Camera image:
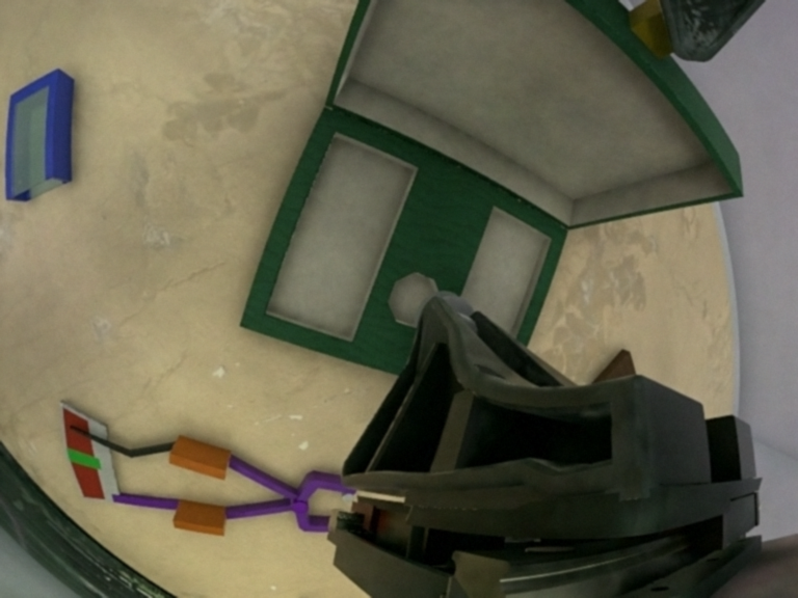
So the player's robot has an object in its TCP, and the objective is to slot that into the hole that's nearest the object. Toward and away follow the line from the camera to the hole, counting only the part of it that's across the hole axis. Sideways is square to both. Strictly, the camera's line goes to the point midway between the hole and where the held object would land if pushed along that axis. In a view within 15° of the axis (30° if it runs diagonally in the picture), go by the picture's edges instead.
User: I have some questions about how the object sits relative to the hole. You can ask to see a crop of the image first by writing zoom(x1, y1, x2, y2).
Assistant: zoom(350, 250, 500, 400)
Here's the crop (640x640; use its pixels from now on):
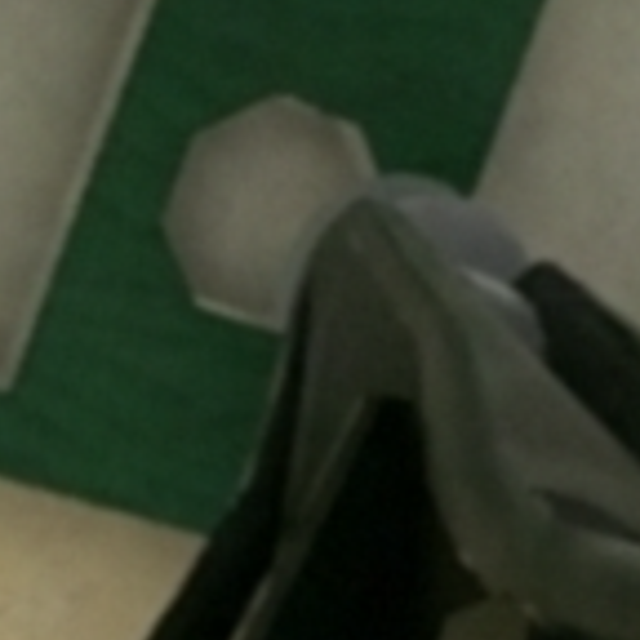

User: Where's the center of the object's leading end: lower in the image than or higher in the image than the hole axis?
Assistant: lower

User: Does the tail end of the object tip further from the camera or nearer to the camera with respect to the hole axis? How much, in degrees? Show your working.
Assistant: If it were straight, the object would be seen about 26° from end-on
It's seen about 24° from end-on
Its tail end leans 26 - 24 = 2° nearer to the camera, so its leading end points further from the camera
=> nearer, 2°

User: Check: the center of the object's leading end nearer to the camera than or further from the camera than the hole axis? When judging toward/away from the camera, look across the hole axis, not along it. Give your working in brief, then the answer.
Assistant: Leading end at [388, 287], hole at [280, 216]
Gap along the axis ≈ 30.8 mm
Pushed straight in, it lands at [298, 238]
Its miss has a component of 26.3 px further from the camera
Scale that way ≈ 7.19 px/mm
Offset = 26.3 / 7.19 = 3.7 mm
=> further

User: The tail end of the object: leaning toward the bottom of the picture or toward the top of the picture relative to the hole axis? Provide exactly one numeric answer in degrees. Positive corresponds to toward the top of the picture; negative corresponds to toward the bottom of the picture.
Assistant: -5
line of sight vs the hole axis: 21°
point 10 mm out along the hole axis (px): [306, 229]
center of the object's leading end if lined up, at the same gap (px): [368, 262]
